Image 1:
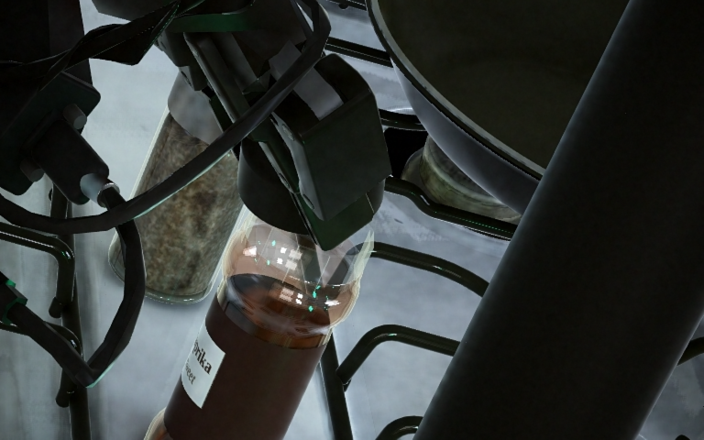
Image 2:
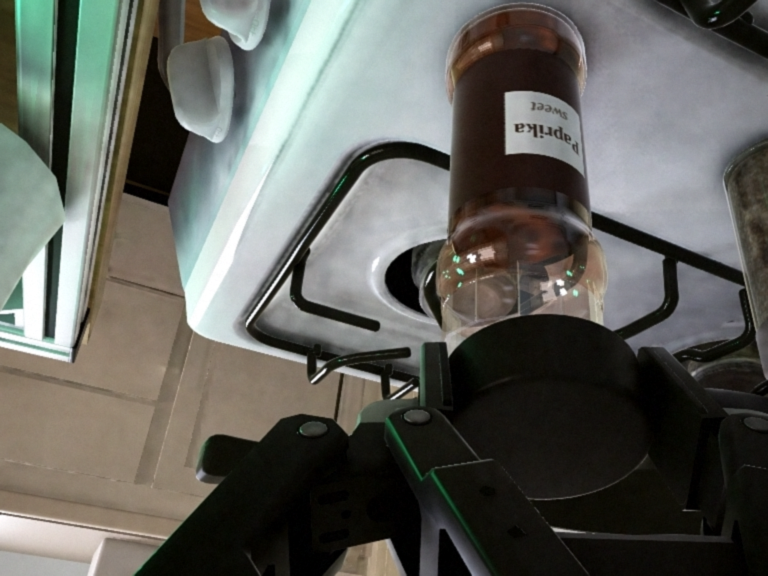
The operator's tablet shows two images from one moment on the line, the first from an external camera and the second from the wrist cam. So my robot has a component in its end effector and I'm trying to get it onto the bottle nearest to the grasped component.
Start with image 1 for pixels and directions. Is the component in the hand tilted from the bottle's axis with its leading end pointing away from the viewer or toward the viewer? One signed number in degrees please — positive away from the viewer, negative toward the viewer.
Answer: 13
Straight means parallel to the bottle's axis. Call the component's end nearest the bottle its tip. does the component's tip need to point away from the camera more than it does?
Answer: no
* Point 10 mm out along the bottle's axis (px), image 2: [522, 386]
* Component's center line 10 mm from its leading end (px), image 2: [542, 414]
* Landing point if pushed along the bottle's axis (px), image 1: [298, 214]
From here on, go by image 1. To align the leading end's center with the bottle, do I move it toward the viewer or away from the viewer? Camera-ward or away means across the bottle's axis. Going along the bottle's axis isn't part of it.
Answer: Away
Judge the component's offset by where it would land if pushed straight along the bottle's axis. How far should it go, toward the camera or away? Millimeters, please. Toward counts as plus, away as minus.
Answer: -2 mm
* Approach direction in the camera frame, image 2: [0.08, -0.86, 0.50]
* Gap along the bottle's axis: 11 mm
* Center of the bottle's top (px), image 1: [315, 219]
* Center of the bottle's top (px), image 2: [521, 351]
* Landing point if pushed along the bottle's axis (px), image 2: [536, 344]
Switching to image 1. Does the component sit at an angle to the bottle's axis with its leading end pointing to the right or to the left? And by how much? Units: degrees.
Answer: Right, 13°
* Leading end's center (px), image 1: [310, 187]
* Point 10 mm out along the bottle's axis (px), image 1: [326, 195]
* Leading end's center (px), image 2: [538, 383]
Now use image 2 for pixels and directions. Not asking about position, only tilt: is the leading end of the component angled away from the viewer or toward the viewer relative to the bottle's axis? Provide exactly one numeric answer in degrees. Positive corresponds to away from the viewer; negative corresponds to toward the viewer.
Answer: 18
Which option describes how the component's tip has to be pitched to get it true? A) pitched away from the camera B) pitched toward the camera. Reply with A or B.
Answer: B
